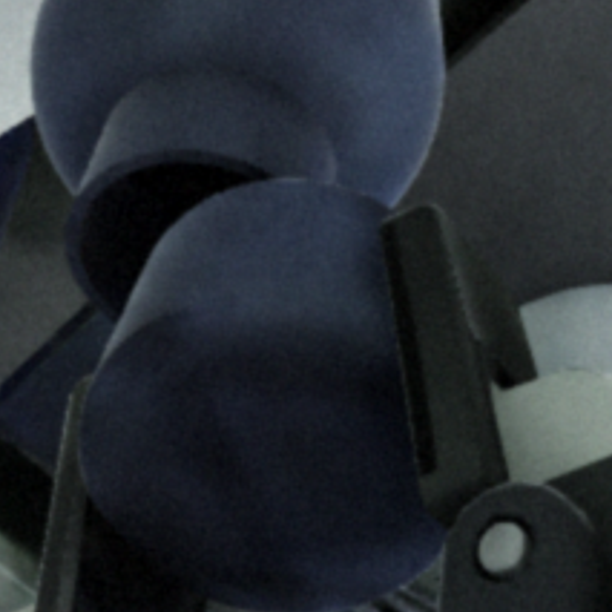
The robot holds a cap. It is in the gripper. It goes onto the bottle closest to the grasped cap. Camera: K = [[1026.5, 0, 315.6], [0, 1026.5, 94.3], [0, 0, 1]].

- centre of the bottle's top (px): [195, 257]
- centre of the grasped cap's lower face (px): [300, 321]
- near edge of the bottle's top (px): [209, 150]
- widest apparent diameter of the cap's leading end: 327 px
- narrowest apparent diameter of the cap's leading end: 271 px
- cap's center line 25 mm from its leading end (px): [274, 457]
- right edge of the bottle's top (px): [327, 279]
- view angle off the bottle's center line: 42°
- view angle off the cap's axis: 35°
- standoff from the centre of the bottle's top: 9.5 mm
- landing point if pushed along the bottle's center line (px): [305, 271]
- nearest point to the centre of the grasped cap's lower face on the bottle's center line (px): [184, 306]
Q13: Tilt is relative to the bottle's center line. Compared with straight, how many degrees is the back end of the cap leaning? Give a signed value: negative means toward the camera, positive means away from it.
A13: -9°
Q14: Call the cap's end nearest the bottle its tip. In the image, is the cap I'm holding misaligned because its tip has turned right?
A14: Yes
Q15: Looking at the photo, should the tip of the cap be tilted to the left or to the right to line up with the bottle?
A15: To the left.
